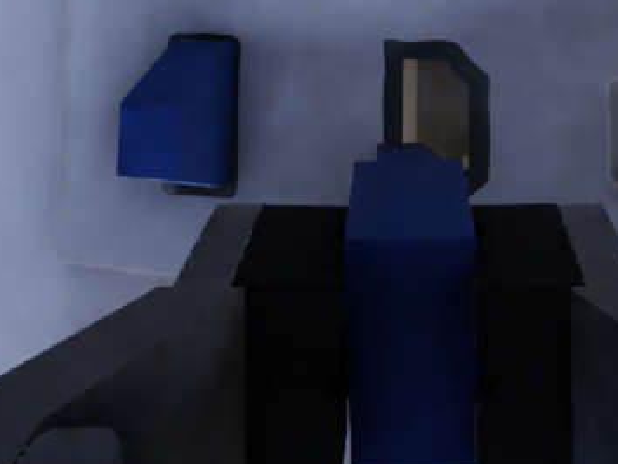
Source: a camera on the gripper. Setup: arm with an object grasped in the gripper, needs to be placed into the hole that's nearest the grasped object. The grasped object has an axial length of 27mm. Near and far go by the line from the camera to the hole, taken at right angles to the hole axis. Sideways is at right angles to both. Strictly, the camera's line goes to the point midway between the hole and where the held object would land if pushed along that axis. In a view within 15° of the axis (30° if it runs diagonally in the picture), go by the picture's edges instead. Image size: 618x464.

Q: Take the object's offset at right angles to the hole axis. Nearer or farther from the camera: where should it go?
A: nearer
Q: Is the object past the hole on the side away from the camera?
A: Yes
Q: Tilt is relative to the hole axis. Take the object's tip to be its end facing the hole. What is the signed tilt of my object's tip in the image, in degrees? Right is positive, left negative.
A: -13°
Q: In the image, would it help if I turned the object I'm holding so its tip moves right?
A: Yes
